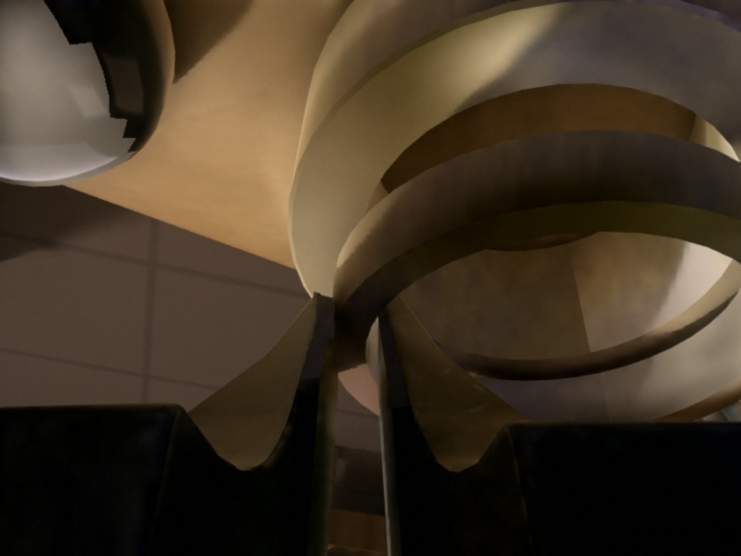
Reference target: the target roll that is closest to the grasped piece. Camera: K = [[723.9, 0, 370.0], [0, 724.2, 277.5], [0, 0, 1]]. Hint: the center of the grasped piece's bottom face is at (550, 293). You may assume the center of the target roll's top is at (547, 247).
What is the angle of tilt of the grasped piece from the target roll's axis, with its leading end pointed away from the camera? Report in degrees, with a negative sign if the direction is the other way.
-7
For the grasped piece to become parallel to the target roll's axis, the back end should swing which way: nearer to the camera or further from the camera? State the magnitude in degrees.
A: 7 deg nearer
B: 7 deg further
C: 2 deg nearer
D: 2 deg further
A
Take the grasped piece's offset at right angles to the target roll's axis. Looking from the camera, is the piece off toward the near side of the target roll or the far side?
Far side
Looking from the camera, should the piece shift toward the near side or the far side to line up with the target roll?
Near side
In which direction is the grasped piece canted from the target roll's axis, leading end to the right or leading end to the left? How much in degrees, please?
right, 1 deg
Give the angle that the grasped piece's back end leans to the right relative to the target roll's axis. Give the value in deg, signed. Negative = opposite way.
-1
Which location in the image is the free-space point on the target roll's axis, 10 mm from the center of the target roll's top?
(553, 282)
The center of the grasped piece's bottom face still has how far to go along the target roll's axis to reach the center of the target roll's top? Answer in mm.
7.9 mm
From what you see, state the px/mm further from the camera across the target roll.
3.4
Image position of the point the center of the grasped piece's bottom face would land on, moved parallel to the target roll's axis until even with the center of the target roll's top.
(545, 266)
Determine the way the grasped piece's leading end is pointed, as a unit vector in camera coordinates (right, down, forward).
[0.02, -0.81, 0.59]
